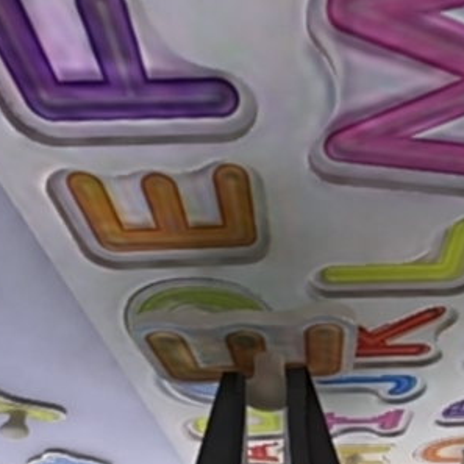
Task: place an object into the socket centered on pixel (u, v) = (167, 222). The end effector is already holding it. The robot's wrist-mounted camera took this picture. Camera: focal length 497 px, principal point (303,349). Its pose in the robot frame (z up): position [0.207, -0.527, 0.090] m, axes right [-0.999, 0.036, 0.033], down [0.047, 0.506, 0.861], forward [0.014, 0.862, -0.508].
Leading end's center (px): (250,342)
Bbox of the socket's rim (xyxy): [47, 160, 270, 270]
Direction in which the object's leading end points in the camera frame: [-0.03, -0.90, 0.44]
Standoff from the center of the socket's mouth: 27 mm
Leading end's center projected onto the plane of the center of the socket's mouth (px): (252,246)
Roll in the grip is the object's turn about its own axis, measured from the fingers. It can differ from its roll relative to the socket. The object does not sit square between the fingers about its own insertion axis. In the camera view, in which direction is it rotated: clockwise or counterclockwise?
Counterclockwise
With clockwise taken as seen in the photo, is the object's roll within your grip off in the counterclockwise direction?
Yes
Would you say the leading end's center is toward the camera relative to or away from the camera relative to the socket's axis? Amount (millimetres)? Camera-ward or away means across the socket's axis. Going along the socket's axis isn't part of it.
Away, 4 mm
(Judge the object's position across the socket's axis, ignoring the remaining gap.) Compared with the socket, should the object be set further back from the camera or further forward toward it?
Further forward
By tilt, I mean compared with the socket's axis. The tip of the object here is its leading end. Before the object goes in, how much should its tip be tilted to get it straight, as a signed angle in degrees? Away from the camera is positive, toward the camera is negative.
+4°
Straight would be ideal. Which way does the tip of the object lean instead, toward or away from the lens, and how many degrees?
Toward the lens, 4°
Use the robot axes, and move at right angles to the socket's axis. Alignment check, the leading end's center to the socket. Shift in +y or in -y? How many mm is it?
-y, 9 mm
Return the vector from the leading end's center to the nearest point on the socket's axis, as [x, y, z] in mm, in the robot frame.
[18.3, -9.2, 0.0]
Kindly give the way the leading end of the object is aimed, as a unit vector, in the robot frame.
[-0.01, -0.08, -1.00]
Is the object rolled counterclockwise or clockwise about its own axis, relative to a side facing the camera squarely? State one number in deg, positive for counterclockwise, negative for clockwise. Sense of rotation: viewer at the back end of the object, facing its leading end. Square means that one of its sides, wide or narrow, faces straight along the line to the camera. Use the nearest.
+8
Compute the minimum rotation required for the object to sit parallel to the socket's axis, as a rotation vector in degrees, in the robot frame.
[4, -1, 0]
